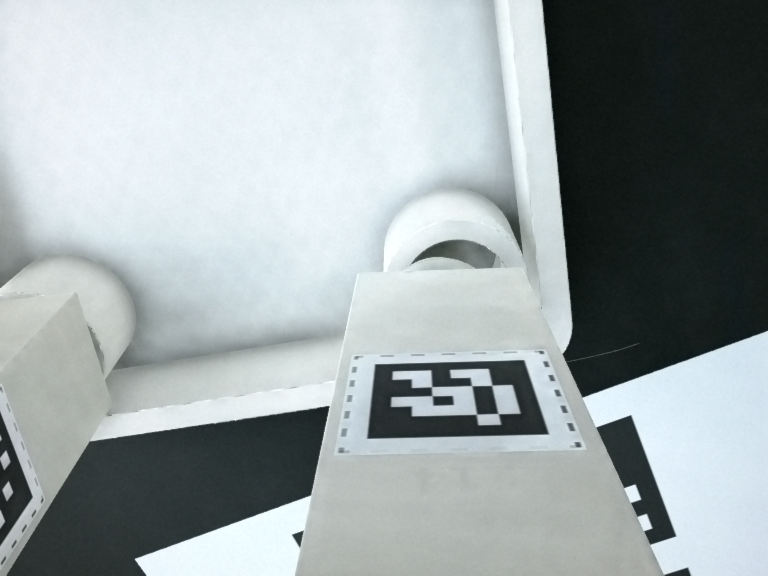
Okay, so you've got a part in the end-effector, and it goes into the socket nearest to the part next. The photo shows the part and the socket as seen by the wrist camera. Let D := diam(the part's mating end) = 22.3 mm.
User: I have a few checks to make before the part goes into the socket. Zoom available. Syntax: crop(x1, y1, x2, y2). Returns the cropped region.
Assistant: crop(250, 136, 690, 576)
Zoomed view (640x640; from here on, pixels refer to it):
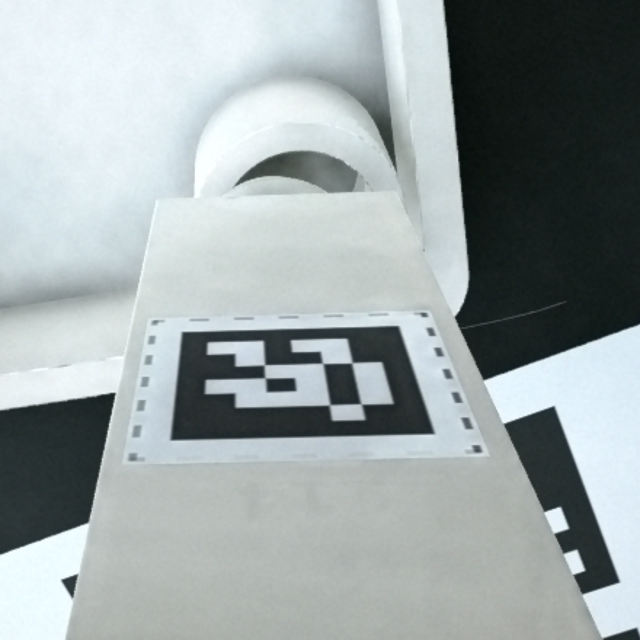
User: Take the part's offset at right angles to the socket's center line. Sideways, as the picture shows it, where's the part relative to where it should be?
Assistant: Too far left
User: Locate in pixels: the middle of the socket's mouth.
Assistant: (299,225)
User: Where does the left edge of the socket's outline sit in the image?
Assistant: (221,237)
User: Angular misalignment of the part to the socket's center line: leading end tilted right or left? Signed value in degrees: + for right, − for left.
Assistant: 0
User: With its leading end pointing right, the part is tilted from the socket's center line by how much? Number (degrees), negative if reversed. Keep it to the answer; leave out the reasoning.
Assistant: 0
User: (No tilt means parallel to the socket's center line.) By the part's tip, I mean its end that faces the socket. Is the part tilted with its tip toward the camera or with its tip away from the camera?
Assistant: It's tilted 5° with its tip away from the camera.
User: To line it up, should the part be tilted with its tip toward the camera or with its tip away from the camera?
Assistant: Tilt it 5° with its tip toward the camera.
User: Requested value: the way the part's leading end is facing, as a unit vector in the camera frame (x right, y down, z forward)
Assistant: [0.03, -0.32, 0.95]
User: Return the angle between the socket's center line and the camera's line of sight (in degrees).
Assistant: 24°
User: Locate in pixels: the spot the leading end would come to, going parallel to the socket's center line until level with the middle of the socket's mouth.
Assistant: (270,226)
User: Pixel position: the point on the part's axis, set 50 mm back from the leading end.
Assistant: (287,392)
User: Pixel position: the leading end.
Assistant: (271,238)
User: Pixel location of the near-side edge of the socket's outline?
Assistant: (288,152)
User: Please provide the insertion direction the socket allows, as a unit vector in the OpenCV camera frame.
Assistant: [0.01, -0.39, 0.92]
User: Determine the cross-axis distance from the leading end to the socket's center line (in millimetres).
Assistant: 4.4 mm
